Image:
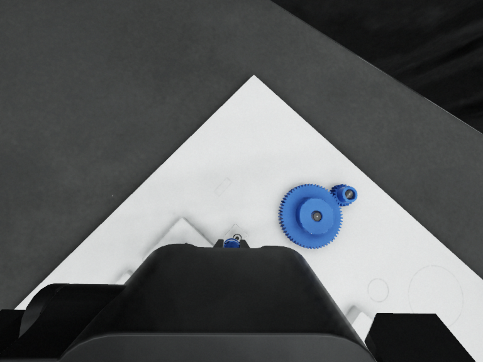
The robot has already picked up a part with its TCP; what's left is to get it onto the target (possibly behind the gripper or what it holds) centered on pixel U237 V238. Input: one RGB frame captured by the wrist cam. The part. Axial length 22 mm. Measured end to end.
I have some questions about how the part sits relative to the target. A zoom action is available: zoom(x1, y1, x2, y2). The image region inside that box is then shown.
zoom(180, 190, 280, 290)
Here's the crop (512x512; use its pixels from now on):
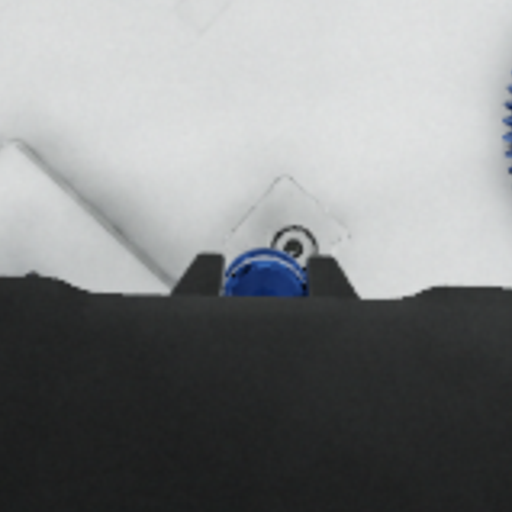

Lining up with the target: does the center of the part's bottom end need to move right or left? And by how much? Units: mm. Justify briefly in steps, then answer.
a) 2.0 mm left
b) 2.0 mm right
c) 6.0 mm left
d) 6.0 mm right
Leading end at [264, 292], target at [294, 250]
Gap along the axis ≈ 16.1 mm
Pushed straight on, it lands at [259, 277]
Its miss has a component of 34.4 px left
Scale that way ≈ 5.74 px/mm
Offset = 34.4 / 5.74 = 6.0 mm
Answer: d

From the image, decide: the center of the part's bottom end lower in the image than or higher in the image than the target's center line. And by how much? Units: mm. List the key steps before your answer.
Leading end at [264, 292], target at [294, 250]
Gap along the axis ≈ 16.1 mm
Pushed straight on, it lands at [259, 277]
Its miss has a component of 26.9 px down in the image
Scale that way ≈ 5.91 px/mm
Offset = 26.9 / 5.91 = 4.6 mm
Answer: Lower, 4.6 mm

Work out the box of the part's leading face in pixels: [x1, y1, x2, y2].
[219, 246, 309, 339]

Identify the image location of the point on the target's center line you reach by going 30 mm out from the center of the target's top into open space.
[310, 275]
